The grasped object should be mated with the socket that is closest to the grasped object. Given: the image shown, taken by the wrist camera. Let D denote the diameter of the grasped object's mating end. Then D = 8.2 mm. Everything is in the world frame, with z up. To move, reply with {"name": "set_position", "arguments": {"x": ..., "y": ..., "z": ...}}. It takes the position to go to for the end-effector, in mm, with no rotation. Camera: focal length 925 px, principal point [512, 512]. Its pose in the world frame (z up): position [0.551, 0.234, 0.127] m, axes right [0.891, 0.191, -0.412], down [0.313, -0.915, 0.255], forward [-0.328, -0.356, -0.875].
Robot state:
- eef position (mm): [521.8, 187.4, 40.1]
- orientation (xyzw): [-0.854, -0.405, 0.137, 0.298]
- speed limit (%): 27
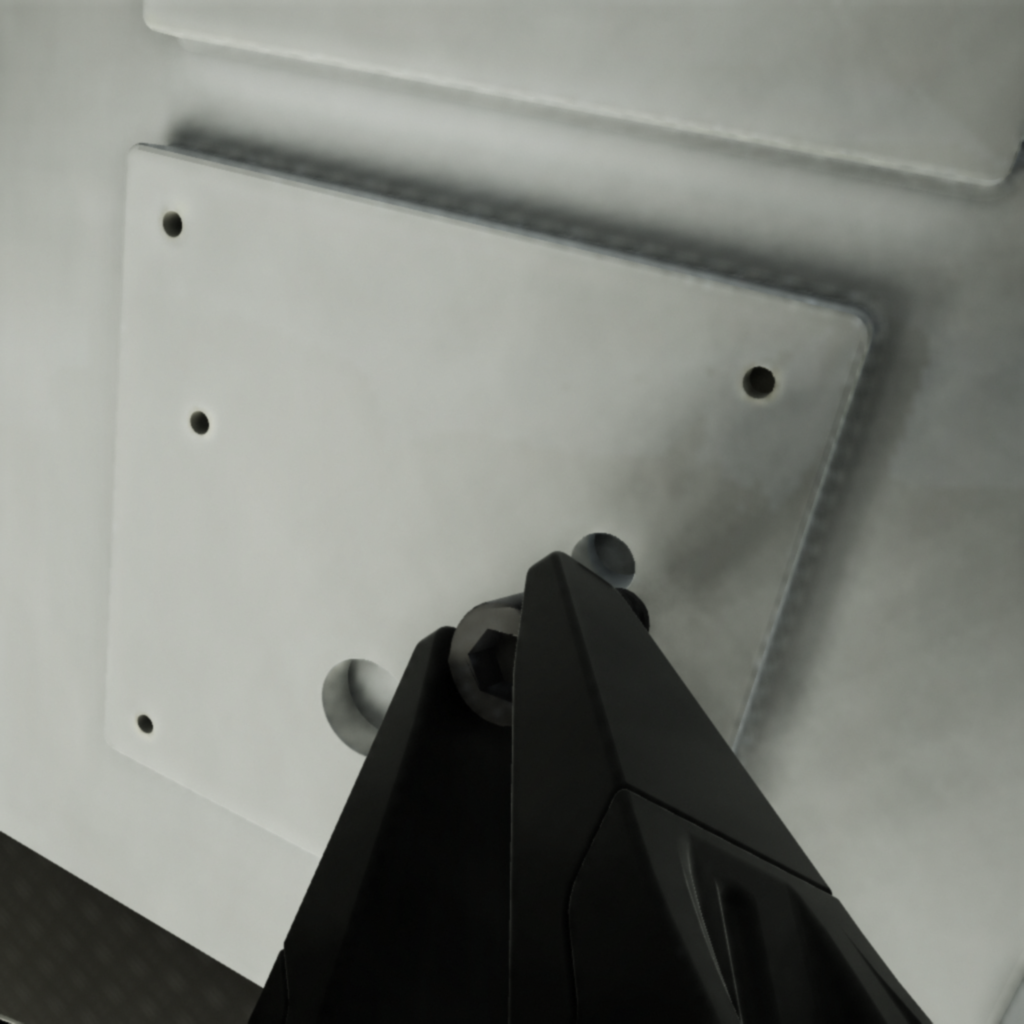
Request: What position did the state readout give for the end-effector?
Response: [521.8, 187.4, 40.1]
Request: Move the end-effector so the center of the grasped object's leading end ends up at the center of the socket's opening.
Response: {"name": "set_position", "arguments": {"x": 516.0, "y": 190.5, "z": 32.8}}
